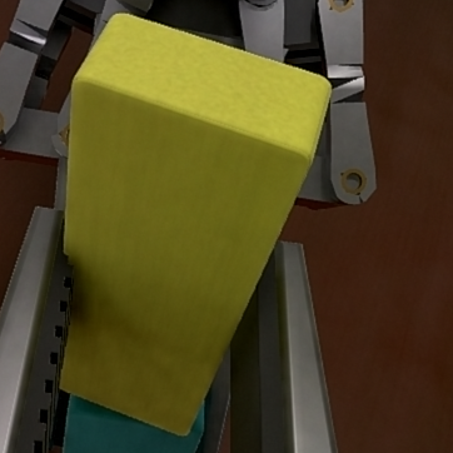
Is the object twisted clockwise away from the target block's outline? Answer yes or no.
Yes

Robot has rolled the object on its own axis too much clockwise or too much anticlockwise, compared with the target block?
clockwise

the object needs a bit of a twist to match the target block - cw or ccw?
ccw

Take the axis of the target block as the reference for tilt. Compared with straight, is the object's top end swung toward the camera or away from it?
The top end is swung toward the camera.

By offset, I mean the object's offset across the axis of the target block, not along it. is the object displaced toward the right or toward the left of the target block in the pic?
toward the left

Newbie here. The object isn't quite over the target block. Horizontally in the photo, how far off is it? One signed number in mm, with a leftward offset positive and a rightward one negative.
+1.9 mm

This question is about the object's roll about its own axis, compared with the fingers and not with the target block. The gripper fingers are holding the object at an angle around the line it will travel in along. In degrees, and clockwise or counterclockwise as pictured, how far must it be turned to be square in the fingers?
14 degrees, counterclockwise

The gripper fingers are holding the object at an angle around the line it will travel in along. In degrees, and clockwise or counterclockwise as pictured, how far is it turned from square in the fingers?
14 degrees, clockwise
